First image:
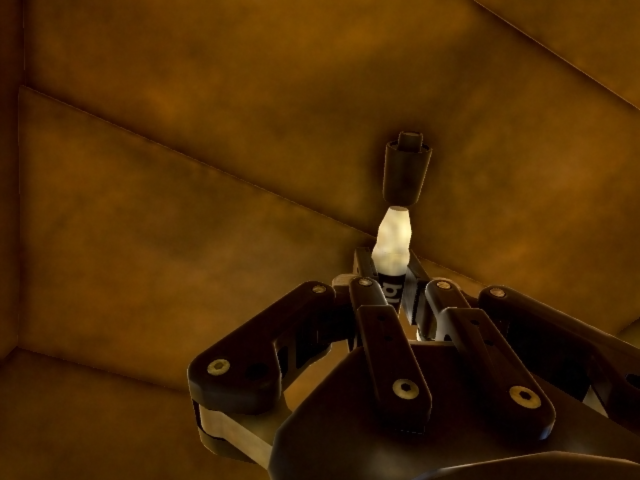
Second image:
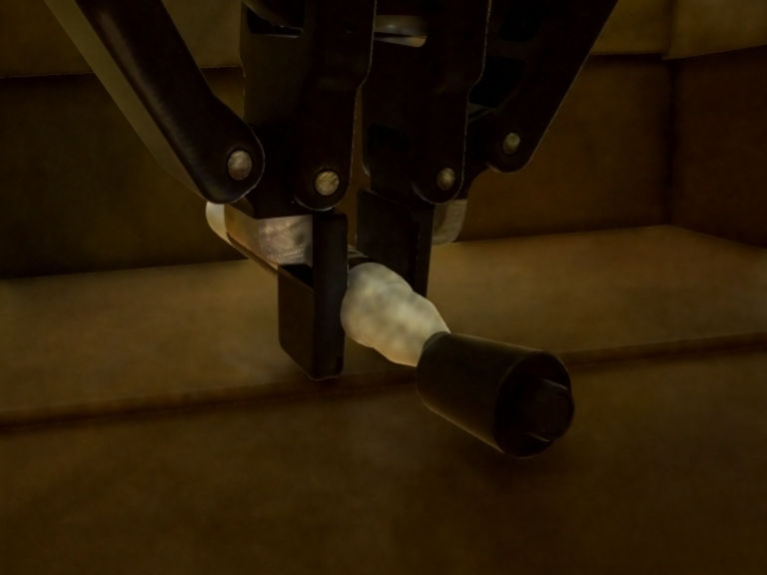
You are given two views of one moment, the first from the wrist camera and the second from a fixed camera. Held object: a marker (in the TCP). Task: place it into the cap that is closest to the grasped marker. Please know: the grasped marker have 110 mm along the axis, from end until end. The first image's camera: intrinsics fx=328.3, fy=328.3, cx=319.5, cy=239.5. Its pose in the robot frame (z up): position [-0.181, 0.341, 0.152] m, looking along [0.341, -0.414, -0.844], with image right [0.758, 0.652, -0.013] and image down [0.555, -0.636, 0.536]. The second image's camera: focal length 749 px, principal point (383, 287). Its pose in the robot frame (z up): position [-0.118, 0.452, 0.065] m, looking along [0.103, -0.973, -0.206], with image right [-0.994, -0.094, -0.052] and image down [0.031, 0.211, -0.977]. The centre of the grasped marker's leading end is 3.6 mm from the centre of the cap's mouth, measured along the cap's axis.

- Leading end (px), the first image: (398, 208)
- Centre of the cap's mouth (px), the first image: (400, 197)
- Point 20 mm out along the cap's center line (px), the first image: (393, 236)
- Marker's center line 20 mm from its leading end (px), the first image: (391, 250)
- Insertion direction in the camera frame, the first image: [0.03, -0.84, -0.54]
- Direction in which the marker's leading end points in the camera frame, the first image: [0.08, -0.93, -0.37]
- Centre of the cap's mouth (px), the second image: (447, 372)
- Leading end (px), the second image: (438, 350)
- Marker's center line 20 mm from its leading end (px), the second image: (384, 313)
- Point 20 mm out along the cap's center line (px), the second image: (388, 349)
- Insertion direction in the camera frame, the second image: [0.55, 0.15, -0.82]
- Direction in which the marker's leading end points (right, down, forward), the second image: [0.51, 0.33, -0.79]
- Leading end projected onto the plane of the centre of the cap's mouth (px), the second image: (449, 354)
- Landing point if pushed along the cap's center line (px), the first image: (400, 201)

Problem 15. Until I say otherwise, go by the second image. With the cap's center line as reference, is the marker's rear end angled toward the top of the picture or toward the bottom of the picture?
Up

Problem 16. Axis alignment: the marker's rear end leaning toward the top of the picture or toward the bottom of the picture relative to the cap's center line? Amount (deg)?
11° up

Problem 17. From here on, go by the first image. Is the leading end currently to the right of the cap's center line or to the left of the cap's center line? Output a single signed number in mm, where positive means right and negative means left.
0
